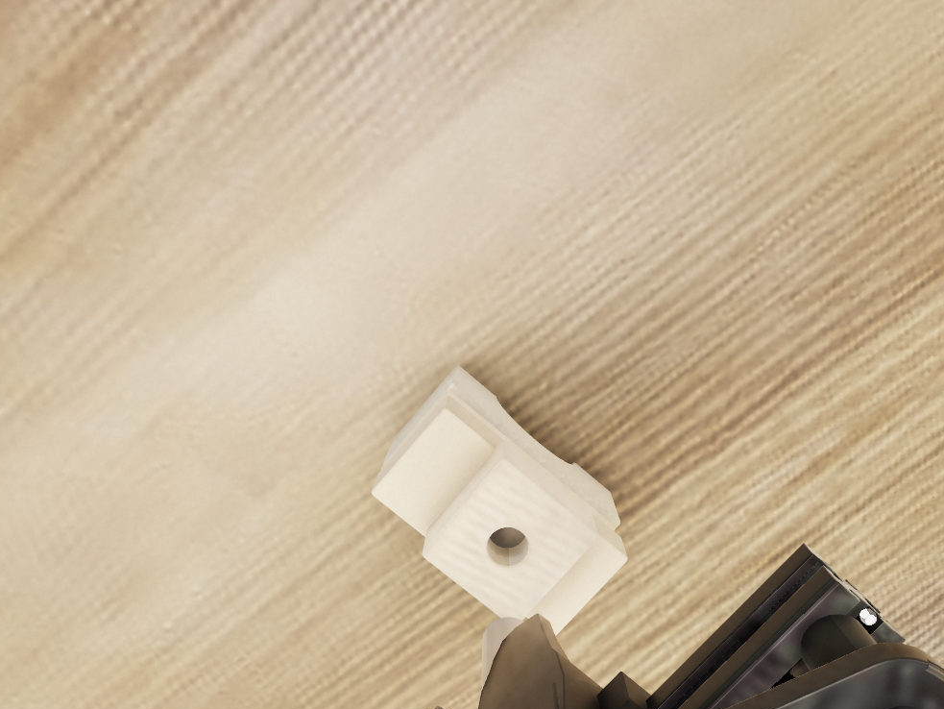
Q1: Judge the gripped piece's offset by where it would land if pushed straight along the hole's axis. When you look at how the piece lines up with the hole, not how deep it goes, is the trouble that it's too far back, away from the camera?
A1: No
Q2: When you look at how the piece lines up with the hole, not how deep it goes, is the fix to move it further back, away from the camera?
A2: Yes
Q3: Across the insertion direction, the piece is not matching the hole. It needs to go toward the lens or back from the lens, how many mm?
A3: Back from the lens, 4.6 mm.
